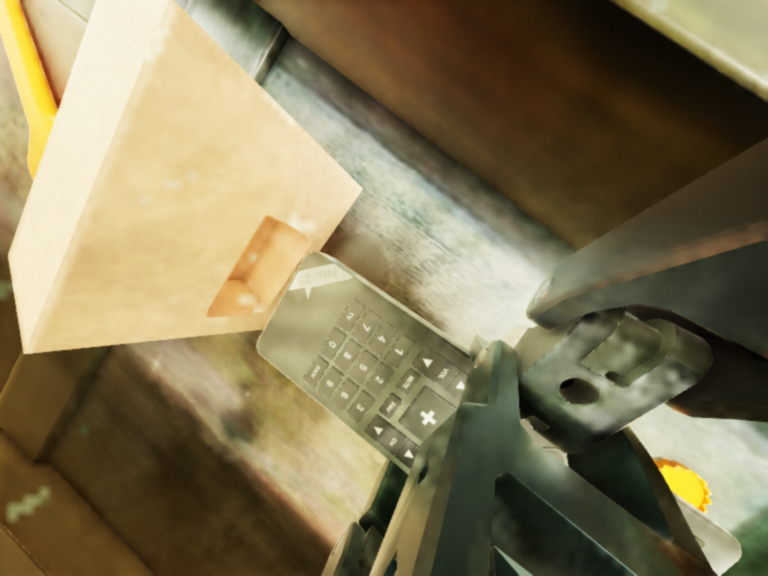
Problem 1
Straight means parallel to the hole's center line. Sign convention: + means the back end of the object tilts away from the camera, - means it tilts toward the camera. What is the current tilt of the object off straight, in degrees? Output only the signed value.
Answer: +7.3

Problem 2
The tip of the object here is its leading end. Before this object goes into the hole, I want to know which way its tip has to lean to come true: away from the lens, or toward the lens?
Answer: Away from the lens

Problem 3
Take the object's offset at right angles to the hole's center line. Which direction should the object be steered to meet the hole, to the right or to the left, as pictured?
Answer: It should be steered to the left.

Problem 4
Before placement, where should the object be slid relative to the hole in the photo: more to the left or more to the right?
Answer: It should be slid more to the left.

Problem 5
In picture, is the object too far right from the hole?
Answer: Yes

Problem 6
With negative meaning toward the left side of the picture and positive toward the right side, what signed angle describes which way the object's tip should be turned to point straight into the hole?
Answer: +12.4°

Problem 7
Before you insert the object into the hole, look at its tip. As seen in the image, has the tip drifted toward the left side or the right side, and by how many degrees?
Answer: The left side, 12.4 degrees

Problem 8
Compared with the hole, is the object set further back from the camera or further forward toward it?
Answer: Further back

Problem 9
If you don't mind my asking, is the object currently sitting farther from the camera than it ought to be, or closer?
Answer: farther

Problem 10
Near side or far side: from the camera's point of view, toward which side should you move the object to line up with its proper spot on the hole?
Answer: Near side
